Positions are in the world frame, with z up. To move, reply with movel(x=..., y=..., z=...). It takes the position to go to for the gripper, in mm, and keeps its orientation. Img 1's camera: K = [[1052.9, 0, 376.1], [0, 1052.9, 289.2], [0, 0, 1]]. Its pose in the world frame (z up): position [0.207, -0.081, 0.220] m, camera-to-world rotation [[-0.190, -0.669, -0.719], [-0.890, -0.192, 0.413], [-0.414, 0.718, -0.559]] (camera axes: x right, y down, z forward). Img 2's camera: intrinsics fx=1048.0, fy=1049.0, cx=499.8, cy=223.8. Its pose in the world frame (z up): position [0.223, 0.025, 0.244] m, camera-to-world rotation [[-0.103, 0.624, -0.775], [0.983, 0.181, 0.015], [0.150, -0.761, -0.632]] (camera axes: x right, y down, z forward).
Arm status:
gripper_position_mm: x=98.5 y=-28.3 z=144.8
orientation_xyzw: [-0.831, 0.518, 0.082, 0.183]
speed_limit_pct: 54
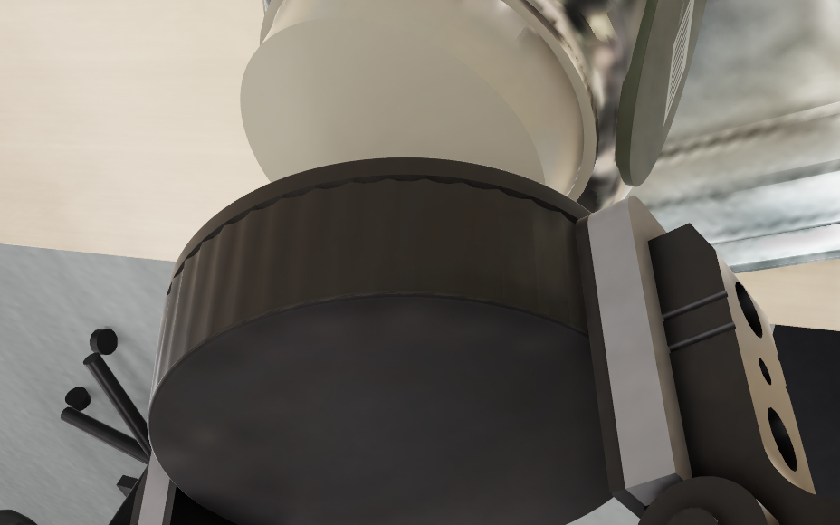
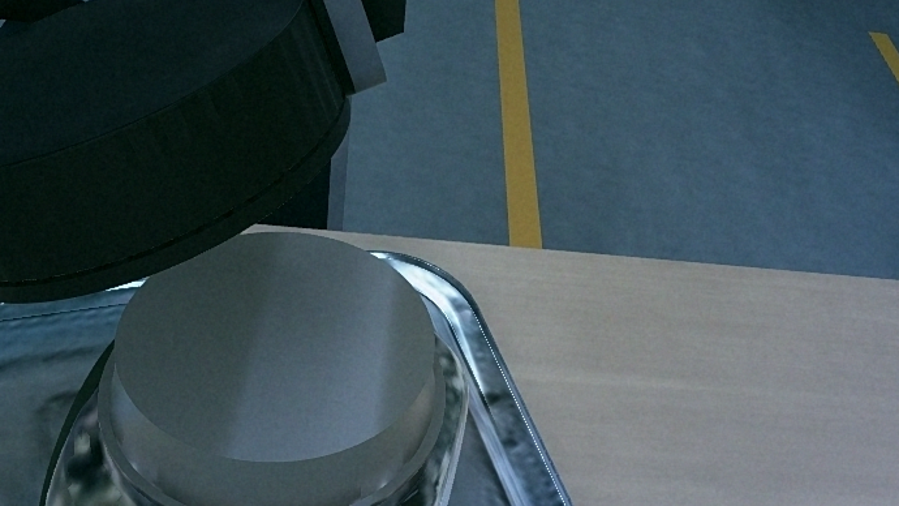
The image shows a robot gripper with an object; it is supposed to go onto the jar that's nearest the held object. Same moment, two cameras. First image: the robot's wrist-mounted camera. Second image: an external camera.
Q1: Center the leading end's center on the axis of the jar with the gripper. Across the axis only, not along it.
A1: movel(x=94.3, y=-9.3, z=144.8)

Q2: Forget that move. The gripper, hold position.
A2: movel(x=98.5, y=-28.3, z=144.8)

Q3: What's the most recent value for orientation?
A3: [-0.831, 0.518, 0.082, 0.183]
